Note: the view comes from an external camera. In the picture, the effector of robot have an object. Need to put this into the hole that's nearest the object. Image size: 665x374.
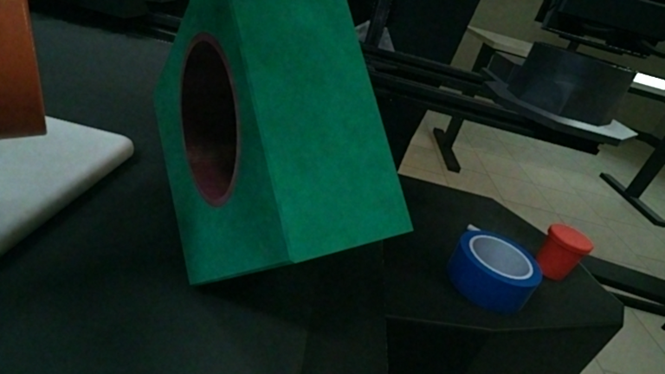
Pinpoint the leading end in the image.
(35, 53)
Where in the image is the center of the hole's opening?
(205, 122)
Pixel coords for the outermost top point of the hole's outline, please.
(201, 40)
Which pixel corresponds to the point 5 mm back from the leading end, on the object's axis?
(4, 52)
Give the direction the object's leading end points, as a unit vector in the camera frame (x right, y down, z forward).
[0.81, -0.12, 0.58]
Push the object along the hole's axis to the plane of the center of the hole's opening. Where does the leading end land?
(190, 64)
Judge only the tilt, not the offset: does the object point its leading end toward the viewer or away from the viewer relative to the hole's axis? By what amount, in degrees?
Toward, 1 degree
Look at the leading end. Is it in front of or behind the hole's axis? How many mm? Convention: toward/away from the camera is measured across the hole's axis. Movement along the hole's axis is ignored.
Behind, 9 mm
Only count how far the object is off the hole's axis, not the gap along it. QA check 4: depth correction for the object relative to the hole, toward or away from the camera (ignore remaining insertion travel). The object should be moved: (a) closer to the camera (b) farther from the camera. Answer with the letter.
a
